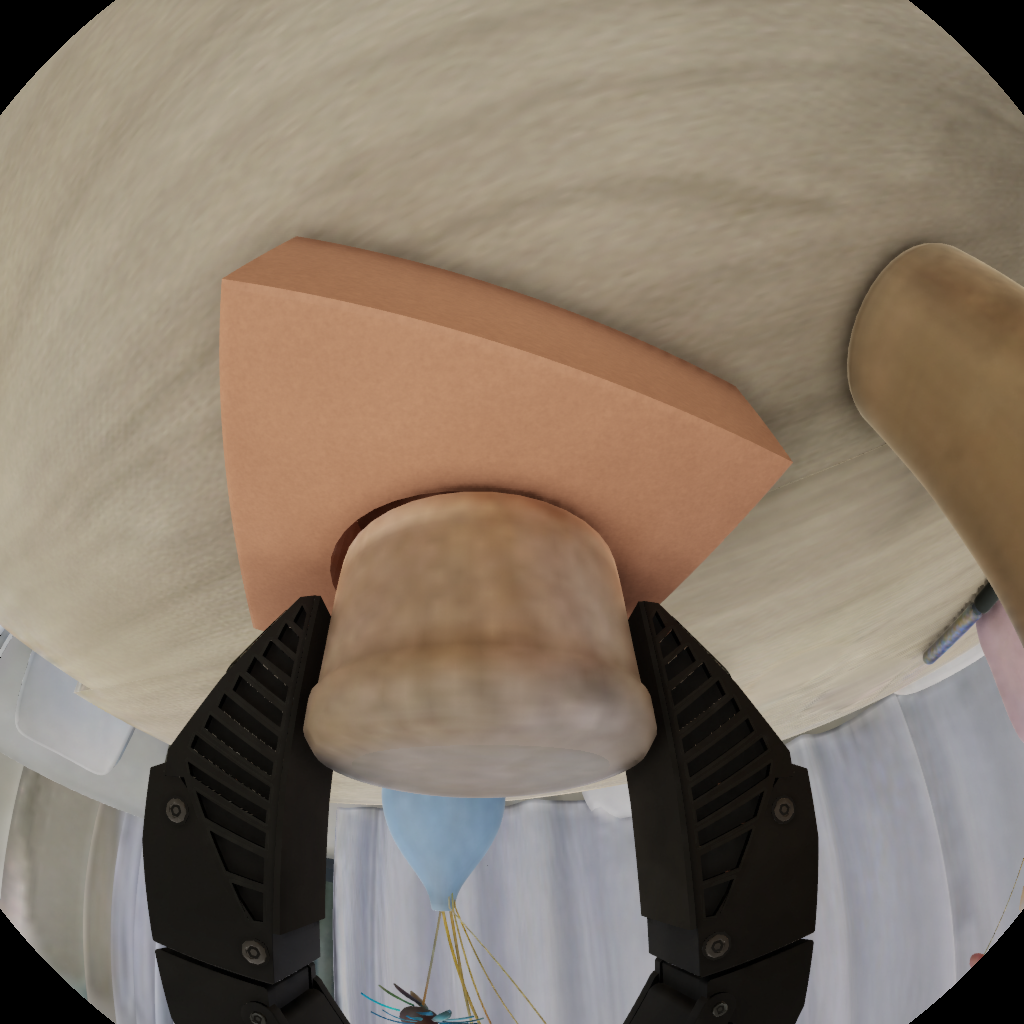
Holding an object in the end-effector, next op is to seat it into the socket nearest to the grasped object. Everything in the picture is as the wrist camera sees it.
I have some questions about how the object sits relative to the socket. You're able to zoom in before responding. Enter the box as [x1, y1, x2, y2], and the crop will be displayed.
[210, 260, 700, 750]
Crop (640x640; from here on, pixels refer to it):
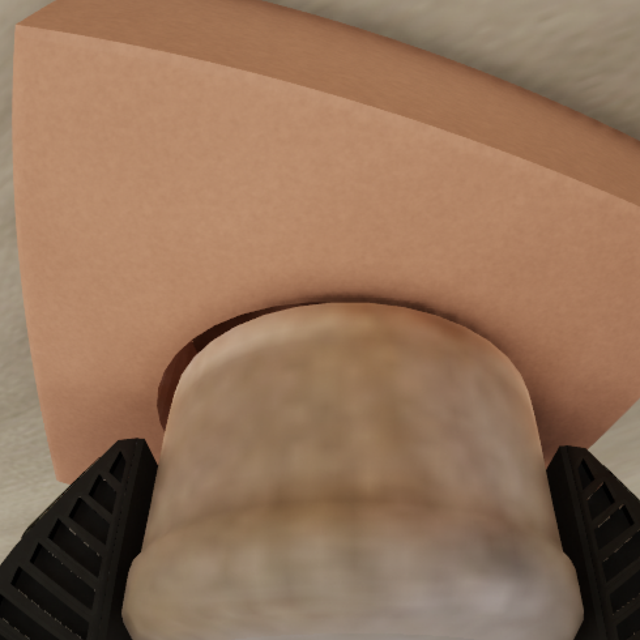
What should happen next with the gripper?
Move the object 0.3 cm left and 0.4 cm away from the camera. Then push it straight in.
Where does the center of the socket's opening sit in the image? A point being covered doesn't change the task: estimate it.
(334, 434)
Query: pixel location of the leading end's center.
(351, 432)
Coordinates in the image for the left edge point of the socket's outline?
(161, 426)
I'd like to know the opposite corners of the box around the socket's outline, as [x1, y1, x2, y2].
[158, 303, 512, 514]
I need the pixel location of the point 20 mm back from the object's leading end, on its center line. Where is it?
(352, 532)
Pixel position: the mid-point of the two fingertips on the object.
(351, 458)
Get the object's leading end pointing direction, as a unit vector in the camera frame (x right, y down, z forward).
[-0.04, -0.70, 0.72]
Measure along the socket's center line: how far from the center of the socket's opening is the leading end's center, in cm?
0.2 cm
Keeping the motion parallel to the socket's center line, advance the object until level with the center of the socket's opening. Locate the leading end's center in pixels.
(352, 423)
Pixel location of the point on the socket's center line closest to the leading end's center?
(333, 443)
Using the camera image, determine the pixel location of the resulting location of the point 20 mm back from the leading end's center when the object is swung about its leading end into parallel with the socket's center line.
(351, 533)
